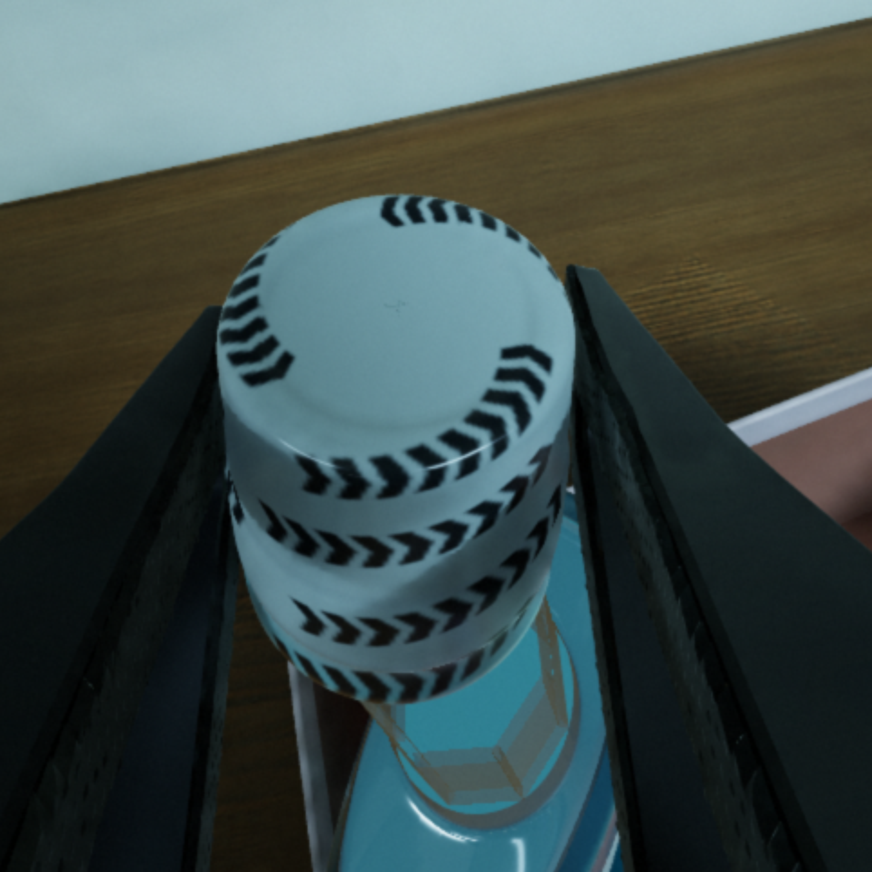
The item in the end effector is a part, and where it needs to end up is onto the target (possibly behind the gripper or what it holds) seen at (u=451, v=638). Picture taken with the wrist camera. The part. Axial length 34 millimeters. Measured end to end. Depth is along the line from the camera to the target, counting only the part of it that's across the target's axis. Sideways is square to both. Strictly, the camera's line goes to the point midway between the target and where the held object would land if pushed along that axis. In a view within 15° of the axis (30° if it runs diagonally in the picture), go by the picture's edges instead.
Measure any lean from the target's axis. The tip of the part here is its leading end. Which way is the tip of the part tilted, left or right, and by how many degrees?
Left, 15 degrees
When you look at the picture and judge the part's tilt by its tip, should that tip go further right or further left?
The tip should go further right.
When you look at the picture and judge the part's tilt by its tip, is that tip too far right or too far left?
The tip is too far left.
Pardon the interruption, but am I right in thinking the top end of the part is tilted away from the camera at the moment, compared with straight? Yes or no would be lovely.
Yes
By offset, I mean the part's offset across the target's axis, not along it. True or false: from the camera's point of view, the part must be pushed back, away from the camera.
False
